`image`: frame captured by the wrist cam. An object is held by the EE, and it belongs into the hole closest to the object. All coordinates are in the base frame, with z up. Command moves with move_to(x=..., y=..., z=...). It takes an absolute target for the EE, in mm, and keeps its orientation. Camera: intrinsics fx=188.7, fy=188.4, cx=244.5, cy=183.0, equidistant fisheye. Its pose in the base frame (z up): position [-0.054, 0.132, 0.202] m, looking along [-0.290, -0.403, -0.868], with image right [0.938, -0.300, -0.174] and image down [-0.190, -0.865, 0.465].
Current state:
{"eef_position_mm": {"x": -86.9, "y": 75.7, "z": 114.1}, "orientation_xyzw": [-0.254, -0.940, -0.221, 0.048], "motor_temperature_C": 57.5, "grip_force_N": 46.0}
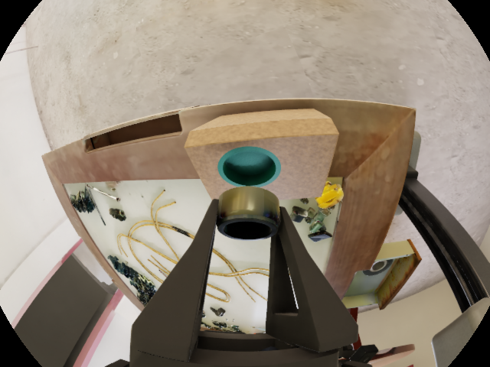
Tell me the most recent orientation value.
[-0.254, -0.940, -0.221, 0.048]
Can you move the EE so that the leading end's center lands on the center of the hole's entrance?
move_to(x=-88.5, y=84.2, z=85.0)
